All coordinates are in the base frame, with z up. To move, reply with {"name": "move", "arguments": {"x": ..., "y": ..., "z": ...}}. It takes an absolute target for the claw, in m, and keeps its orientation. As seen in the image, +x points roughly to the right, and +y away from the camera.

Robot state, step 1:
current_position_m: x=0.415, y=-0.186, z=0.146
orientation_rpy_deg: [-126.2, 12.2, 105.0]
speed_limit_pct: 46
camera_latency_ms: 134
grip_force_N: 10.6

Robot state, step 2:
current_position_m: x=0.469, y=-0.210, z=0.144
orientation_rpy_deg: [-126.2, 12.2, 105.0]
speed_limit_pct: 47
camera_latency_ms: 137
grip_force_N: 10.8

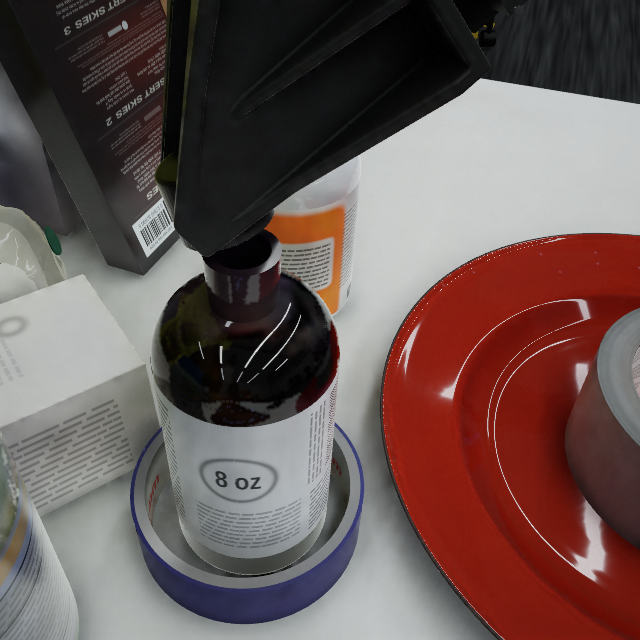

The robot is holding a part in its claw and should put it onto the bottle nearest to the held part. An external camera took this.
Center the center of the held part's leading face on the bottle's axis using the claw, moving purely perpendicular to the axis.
{"name": "move", "arguments": {"x": 0.472, "y": -0.213, "z": 0.144}}
